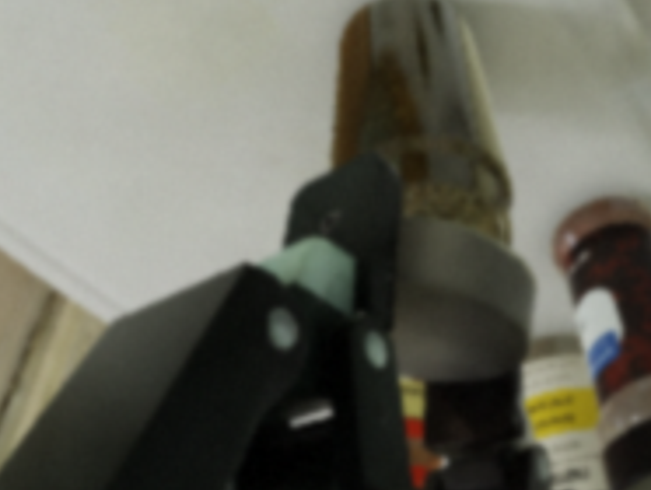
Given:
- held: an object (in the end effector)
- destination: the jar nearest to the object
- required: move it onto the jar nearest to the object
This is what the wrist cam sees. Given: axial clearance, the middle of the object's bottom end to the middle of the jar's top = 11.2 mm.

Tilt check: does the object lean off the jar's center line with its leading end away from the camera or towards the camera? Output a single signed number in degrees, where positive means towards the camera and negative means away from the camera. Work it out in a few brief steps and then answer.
Leading end at (427, 280)
10 mm back along its center line: (418, 323)
If it were straight, that would be at (430, 319)
The difference has a component of 4.2 px away from the camera
At about 2.94 px/mm, that's 4.2 / 2.94 = 1.4 mm
Its rear end leans asin(1.4 / 10) = 8° that way, so its leading end points towards the camera
So: 8
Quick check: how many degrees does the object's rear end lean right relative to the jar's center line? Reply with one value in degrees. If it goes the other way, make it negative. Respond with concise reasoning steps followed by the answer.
Leading end at (427, 280)
10 mm back along its center line: (418, 323)
If it were straight, that would be at (430, 319)
The difference has a component of 12.4 px left
At about 5.12 px/mm, that's 12.4 / 5.12 = 2.4 mm
Its rear end leans asin(2.4 / 10) = 14° that way, so its leading end points right
So: -14
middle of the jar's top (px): (424, 247)
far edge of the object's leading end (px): (434, 329)
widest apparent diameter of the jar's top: 177 px
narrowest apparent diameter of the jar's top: 119 px
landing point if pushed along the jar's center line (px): (423, 240)
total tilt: 16°
